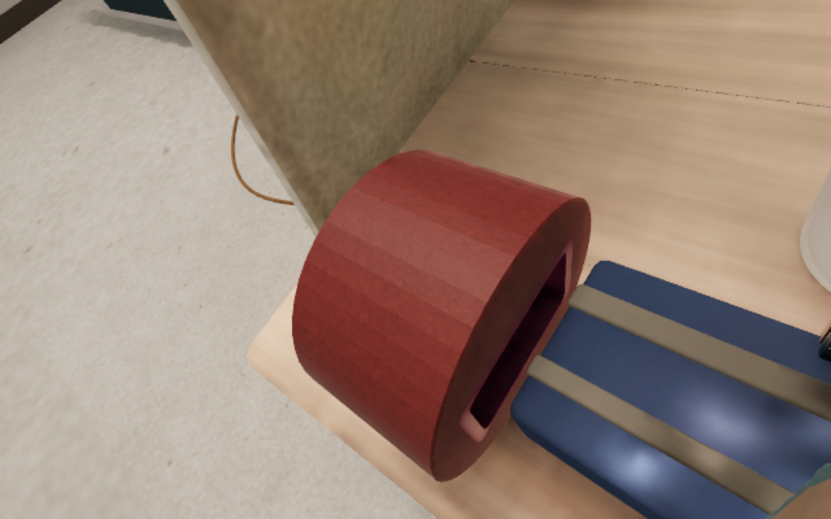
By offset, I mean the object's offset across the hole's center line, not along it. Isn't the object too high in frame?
Yes
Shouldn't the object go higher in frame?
No
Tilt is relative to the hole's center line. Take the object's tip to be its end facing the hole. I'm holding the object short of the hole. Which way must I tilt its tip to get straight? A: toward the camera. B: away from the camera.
A
